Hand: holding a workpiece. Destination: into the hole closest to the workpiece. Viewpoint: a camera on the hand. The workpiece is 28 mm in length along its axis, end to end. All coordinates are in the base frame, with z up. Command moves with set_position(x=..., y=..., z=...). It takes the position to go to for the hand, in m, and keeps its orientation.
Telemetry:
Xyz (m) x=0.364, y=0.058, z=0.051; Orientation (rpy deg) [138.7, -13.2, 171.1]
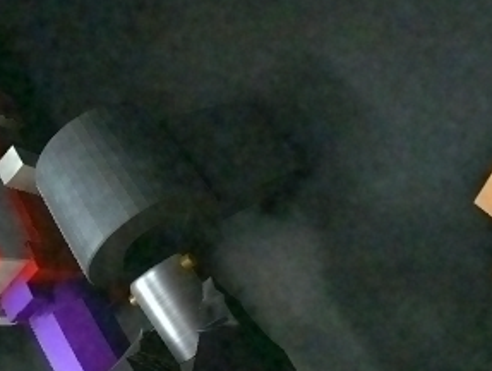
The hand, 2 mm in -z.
set_position(x=0.364, y=0.058, z=0.049)
